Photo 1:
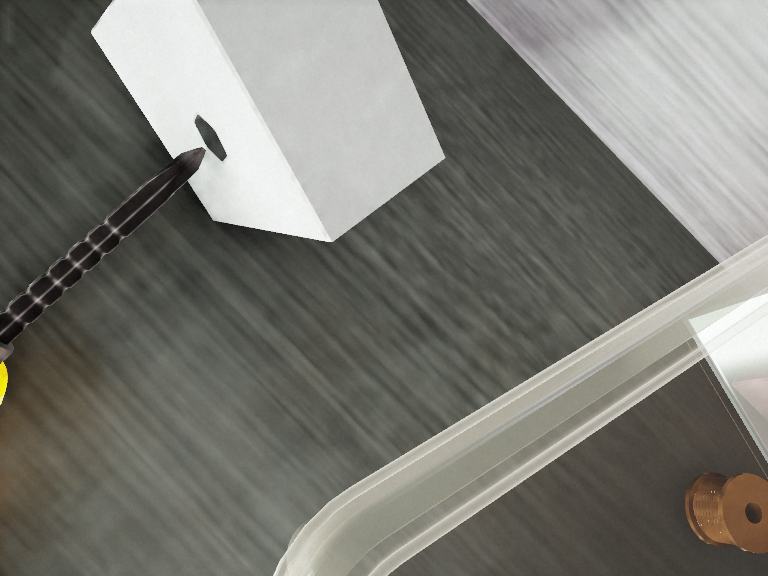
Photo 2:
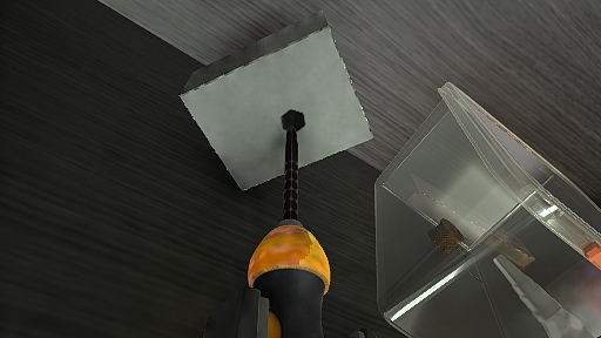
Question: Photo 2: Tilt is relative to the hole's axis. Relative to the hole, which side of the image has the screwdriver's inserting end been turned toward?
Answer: Right

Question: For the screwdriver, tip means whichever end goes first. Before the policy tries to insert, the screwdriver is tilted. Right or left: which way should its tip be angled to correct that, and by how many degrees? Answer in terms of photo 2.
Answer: Left, 2 degrees

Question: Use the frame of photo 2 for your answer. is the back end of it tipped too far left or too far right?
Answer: left

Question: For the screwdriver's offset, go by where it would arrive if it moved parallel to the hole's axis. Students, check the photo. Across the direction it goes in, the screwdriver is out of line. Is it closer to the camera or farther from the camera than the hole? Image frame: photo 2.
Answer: Farther

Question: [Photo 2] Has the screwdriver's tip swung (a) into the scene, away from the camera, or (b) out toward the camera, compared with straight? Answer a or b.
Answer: b
